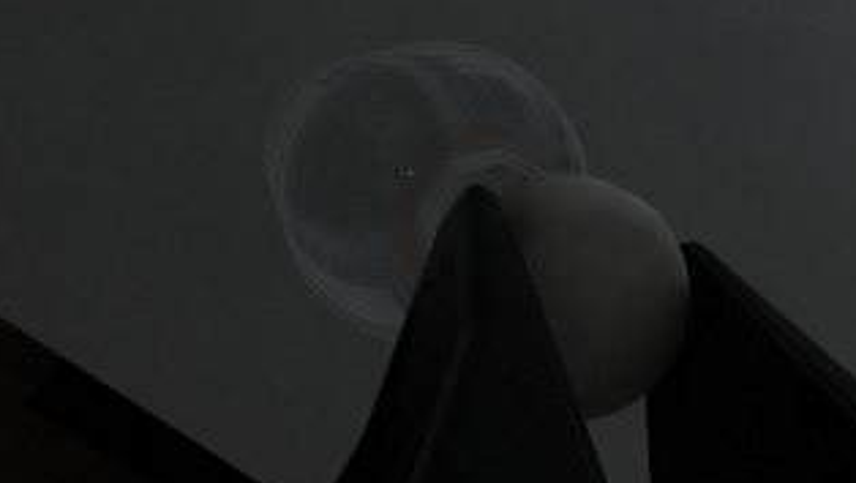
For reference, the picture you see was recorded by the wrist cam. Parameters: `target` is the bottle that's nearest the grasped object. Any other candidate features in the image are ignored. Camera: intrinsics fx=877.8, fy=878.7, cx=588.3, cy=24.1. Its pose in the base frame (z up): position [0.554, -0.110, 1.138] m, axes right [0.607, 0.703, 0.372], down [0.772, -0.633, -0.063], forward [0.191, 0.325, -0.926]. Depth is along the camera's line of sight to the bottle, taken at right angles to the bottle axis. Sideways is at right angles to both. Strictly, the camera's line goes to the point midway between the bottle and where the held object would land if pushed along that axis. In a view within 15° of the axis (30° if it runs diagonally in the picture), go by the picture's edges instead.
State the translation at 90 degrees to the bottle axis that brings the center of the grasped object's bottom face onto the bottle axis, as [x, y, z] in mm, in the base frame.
[-1.0, 3.2, 0.0]
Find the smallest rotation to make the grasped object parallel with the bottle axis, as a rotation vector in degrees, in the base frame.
[-2, 1, 0]
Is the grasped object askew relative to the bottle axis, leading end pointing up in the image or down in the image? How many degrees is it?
Up, 1 degree
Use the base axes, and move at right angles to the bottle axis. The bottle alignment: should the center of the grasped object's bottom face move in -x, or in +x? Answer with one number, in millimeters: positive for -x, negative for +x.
1.0
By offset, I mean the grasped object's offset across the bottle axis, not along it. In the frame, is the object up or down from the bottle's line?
It's down from the line in the frame.
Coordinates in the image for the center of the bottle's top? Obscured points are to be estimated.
(500, 222)
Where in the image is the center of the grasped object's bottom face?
(557, 282)
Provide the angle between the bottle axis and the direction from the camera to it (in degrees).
18 degrees
